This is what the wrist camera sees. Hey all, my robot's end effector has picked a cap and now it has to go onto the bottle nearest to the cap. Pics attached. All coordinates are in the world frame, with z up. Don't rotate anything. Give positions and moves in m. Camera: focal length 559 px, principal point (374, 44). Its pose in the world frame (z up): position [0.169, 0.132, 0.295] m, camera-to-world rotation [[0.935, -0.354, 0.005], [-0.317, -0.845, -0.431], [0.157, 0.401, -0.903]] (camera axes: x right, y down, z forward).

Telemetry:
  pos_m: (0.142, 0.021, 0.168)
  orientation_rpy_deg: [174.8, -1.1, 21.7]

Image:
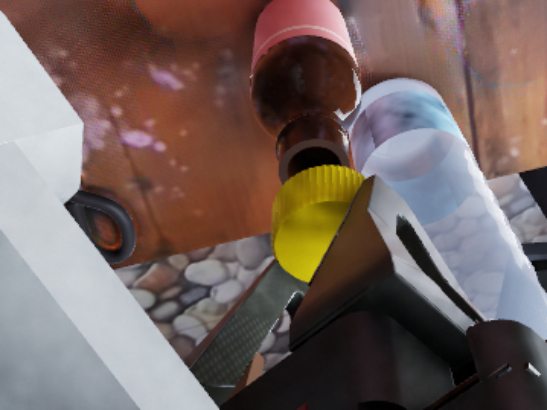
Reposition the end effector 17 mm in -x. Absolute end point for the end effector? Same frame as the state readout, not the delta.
(0.125, 0.021, 0.168)
